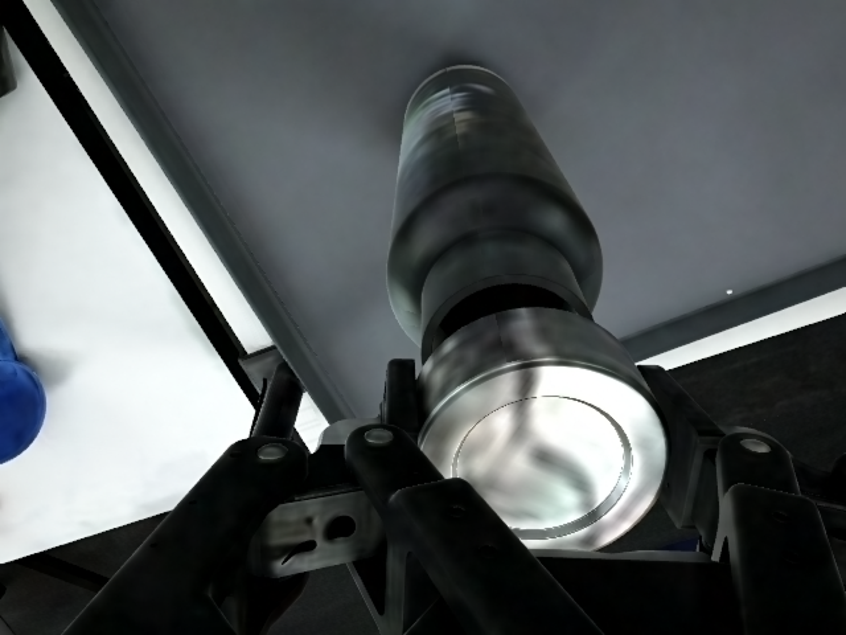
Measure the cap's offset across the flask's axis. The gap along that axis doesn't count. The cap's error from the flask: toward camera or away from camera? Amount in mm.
Away from camera, 2.5 mm.

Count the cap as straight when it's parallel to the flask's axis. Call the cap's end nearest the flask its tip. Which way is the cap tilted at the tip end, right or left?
Left

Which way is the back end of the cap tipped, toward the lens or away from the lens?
Toward the lens

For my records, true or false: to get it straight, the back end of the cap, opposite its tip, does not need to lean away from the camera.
False

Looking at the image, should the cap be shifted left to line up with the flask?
Yes
